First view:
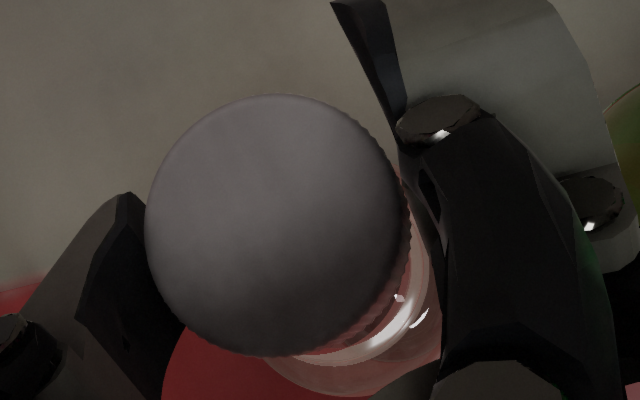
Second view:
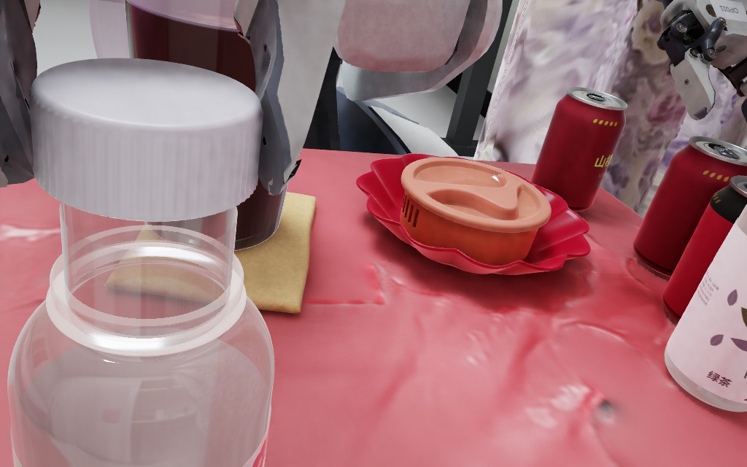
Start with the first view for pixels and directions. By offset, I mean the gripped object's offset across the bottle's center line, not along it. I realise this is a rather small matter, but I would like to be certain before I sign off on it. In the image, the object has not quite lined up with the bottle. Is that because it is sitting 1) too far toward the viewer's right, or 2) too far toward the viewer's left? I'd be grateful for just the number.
2
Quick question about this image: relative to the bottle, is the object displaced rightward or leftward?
It's displaced leftward.
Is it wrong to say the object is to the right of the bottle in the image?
Yes
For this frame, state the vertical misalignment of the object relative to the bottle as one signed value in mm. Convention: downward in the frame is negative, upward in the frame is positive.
+3.8 mm
